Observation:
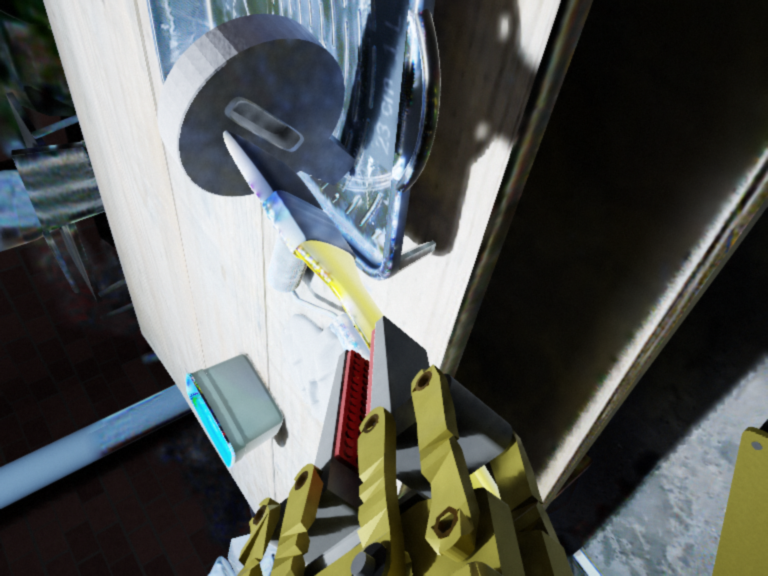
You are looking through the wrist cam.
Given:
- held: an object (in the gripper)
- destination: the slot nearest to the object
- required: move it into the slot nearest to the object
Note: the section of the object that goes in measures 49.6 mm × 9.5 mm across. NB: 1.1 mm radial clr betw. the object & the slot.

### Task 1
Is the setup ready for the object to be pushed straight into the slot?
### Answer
No. Swing the object's tail end 4 degrees right, pivoting on its leading end. Move the object 11.4 mm right and 8.6 mm away from the camera. Then slide it straight in.
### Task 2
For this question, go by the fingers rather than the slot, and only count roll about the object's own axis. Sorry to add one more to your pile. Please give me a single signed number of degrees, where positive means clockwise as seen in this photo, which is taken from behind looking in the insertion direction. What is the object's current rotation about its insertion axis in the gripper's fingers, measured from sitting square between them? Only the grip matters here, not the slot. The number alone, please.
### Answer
7
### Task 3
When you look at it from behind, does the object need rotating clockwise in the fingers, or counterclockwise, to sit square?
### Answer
counterclockwise
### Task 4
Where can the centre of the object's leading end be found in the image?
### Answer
[257, 151]
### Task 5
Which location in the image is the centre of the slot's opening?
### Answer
[267, 126]
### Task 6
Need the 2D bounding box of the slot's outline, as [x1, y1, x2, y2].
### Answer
[230, 100, 299, 148]
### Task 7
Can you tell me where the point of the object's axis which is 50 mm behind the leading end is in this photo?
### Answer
[307, 227]
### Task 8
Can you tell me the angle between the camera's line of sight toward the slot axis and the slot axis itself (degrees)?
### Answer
50 degrees
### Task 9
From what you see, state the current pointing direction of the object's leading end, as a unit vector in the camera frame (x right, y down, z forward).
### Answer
[-0.53, -0.77, 0.35]
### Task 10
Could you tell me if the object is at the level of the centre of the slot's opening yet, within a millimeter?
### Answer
No
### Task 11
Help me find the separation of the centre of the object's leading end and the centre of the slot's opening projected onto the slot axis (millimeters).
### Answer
14.8 mm
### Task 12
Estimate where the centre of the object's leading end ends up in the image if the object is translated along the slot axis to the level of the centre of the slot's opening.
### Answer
[242, 131]
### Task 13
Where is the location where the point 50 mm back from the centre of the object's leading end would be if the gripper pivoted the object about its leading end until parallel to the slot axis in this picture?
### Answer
[313, 222]
